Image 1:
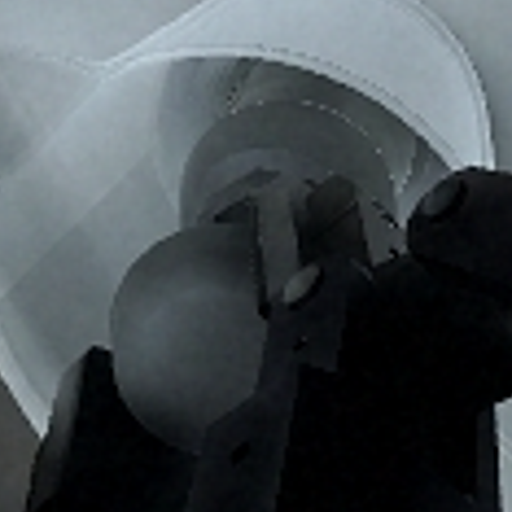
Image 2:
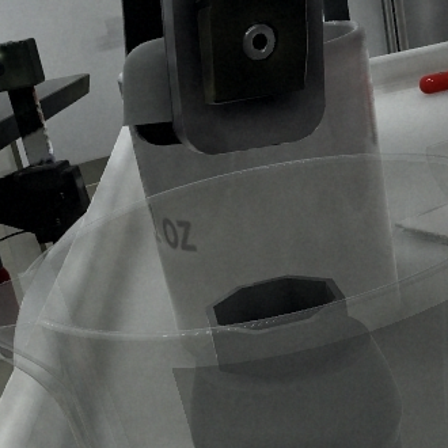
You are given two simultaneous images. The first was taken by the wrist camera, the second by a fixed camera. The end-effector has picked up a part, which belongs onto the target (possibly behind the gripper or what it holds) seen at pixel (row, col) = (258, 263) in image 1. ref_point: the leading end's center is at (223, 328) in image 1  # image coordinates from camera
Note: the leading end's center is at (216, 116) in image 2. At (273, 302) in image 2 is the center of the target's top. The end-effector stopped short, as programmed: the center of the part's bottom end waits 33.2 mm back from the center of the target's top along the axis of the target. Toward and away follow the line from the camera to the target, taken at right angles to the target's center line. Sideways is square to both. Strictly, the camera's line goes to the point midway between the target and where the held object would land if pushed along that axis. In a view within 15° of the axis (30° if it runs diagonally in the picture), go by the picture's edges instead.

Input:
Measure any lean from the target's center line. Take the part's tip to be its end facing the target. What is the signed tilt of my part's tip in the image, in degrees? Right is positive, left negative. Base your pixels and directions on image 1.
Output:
-11°

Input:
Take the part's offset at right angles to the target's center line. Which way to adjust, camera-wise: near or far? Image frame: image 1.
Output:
Far.

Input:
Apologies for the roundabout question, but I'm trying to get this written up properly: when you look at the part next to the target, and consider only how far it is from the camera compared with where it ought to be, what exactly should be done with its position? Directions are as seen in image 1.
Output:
Move it farther from the camera
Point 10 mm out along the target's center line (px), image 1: (251, 285)
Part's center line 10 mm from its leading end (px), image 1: (223, 363)
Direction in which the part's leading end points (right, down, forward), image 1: [-0.06, -0.31, 0.95]
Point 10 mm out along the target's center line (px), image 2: (263, 248)
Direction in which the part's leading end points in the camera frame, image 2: [0.10, 0.98, 0.19]
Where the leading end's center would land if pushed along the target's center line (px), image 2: (253, 300)
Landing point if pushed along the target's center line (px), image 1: (268, 234)
